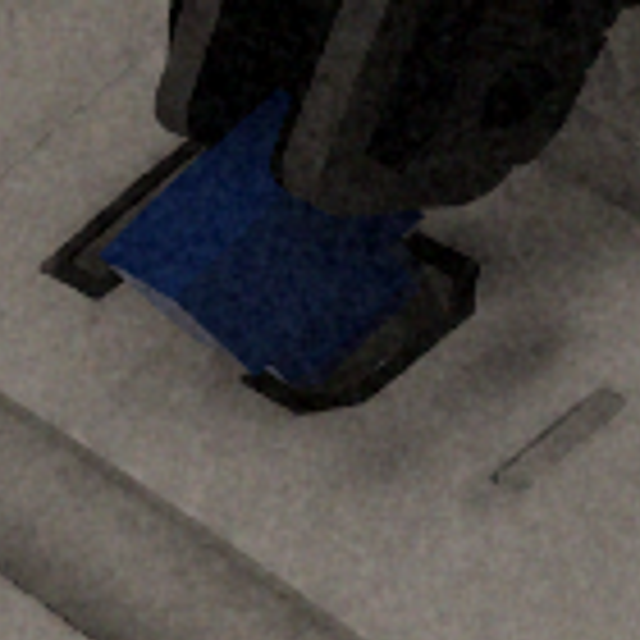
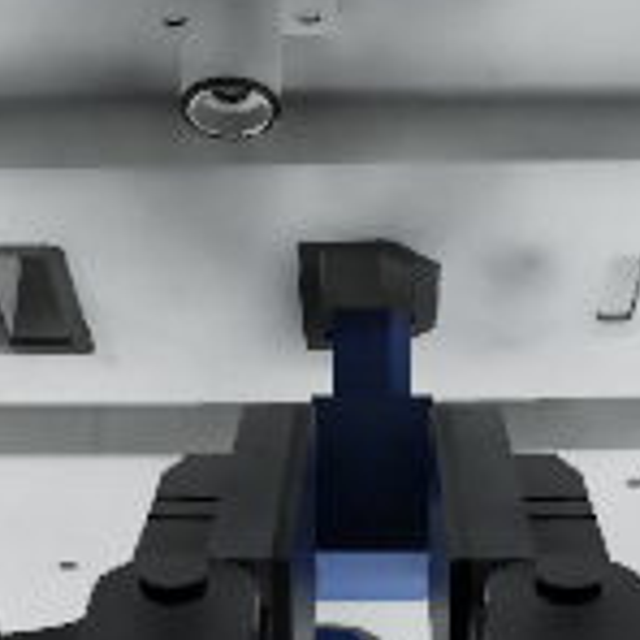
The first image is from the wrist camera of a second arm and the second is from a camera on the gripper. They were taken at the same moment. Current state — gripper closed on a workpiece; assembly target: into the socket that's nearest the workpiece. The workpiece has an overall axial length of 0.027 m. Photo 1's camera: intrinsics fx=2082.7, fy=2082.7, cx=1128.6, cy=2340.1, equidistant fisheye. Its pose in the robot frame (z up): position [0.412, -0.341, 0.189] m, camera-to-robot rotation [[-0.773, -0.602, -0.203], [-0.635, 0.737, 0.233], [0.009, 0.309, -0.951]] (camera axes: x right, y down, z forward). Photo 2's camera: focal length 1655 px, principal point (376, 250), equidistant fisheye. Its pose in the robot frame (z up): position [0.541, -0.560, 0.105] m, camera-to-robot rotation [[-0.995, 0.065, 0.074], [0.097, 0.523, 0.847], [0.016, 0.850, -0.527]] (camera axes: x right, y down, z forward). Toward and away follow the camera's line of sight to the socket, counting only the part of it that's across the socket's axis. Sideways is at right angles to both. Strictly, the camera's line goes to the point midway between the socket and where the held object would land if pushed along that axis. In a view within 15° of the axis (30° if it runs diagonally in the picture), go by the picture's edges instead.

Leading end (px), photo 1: (347, 320)
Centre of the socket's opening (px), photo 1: (371, 329)
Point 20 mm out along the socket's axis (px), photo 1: (304, 219)
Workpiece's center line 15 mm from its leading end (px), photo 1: (280, 249)
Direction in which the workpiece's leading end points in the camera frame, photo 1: [0.08, -0.38, 0.92]
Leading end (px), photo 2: (371, 338)
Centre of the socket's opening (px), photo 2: (368, 298)
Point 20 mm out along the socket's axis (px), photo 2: (371, 467)
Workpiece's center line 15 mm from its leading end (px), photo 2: (371, 471)
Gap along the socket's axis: 4.0 mm
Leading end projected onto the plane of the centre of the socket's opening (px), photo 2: (371, 306)
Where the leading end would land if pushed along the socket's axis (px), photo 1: (359, 341)
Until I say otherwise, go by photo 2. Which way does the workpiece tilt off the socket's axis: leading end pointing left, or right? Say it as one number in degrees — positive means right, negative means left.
1
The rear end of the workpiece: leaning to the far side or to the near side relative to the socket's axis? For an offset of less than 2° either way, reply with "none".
Far side
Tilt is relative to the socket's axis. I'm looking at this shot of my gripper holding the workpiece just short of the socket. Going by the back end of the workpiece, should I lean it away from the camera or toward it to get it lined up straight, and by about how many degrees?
Toward the camera, 7°
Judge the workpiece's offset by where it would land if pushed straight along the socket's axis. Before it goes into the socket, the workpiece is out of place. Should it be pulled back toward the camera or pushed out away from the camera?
Pulled back
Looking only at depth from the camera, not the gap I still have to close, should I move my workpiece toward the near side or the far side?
Toward the near side.
